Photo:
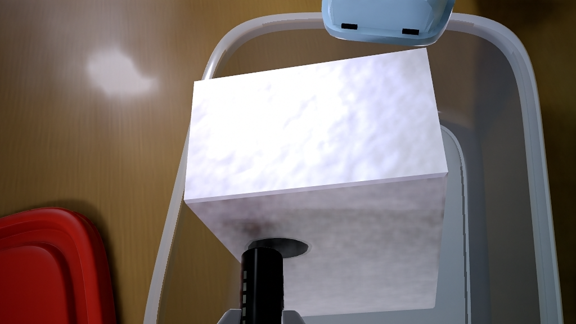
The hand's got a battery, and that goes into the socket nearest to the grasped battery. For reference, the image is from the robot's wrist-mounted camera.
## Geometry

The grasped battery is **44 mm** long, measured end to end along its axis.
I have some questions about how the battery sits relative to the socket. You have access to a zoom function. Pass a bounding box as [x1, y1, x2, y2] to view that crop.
[190, 184, 330, 324]
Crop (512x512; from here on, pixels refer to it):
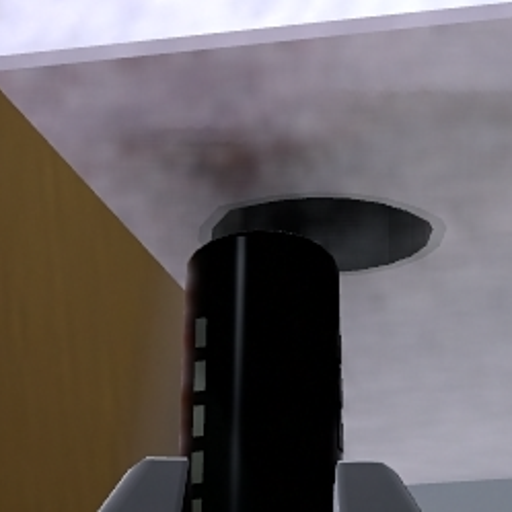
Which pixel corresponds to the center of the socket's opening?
(318, 237)
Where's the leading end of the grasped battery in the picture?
(262, 248)
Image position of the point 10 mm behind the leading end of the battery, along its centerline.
(261, 385)
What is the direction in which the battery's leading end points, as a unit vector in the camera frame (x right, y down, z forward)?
[-0.02, -0.77, 0.63]
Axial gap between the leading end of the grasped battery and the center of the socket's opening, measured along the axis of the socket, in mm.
1 mm
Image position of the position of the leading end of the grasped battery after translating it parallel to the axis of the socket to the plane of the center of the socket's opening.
(262, 228)
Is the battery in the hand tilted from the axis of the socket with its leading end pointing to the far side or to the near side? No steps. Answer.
Far side
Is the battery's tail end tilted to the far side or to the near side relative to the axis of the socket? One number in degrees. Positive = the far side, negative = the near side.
-10
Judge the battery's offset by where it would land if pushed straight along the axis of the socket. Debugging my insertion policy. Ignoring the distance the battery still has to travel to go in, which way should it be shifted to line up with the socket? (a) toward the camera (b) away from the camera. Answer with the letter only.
b
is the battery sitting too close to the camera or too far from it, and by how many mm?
too close to the camera, 2 mm
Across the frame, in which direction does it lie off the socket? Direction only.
left
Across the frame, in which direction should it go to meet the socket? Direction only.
right
